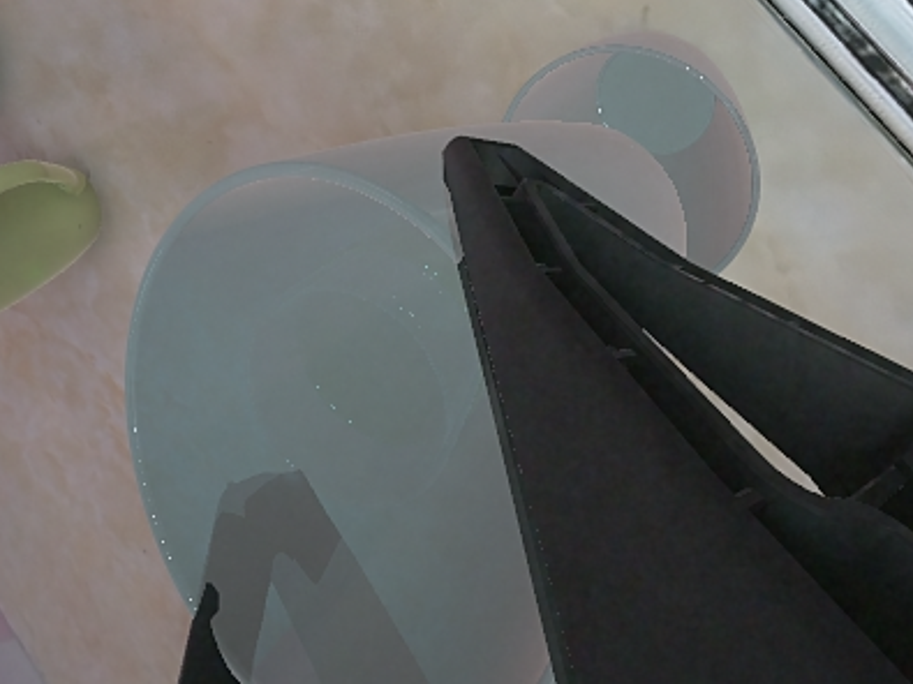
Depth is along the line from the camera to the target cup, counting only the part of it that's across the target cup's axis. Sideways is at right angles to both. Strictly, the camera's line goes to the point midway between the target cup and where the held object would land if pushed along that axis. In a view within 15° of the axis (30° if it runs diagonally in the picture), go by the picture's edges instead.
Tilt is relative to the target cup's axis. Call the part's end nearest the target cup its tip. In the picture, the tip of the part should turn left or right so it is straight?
left
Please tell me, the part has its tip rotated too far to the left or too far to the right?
Too far to the right.
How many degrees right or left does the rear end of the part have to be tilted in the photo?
10° right.
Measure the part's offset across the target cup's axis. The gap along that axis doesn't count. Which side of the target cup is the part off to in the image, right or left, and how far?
Left, 3.1 mm
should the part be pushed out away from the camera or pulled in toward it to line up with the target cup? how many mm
pulled in toward the camera, 12.8 mm
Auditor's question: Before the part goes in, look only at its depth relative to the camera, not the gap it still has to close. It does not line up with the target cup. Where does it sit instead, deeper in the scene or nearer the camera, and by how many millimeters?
Deeper in the scene, 12.8 mm
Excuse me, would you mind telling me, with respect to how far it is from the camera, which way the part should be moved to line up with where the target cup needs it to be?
Nearer the camera
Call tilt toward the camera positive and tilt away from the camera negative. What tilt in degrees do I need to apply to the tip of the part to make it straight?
+2°
